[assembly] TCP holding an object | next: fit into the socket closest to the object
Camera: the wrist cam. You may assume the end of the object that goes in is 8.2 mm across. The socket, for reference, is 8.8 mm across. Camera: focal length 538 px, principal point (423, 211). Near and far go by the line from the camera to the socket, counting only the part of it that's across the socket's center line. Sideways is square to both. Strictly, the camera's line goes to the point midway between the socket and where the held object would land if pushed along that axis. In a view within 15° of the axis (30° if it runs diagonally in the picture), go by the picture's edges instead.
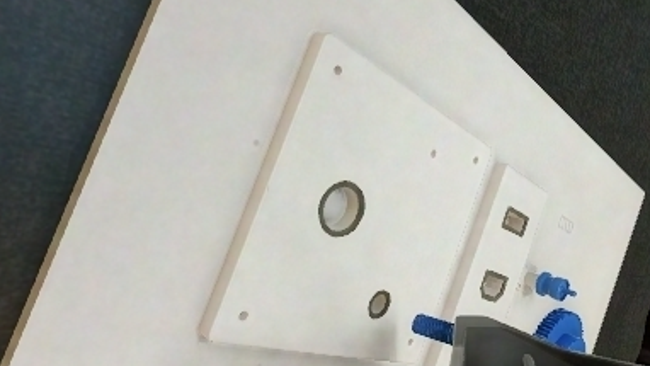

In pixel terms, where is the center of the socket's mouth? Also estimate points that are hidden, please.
(379, 304)
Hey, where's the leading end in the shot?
(417, 323)
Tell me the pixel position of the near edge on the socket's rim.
(373, 301)
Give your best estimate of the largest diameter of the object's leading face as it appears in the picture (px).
21
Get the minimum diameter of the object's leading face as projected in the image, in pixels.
10
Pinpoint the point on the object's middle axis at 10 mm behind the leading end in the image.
(439, 330)
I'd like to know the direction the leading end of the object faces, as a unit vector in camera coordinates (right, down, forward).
[-0.84, -0.16, 0.52]
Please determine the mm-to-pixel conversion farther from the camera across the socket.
1.6
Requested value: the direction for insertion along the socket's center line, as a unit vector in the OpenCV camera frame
[-0.72, -0.21, 0.66]
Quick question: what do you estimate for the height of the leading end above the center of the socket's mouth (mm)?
22.7
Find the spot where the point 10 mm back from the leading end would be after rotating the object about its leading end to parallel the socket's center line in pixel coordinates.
(436, 332)
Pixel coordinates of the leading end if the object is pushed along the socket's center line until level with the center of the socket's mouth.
(379, 304)
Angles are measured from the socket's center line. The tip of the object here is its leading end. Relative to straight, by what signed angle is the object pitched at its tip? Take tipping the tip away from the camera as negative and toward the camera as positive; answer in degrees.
+9°
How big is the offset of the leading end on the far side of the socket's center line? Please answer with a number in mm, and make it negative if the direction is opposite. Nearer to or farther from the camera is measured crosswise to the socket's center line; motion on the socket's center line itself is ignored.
0.1
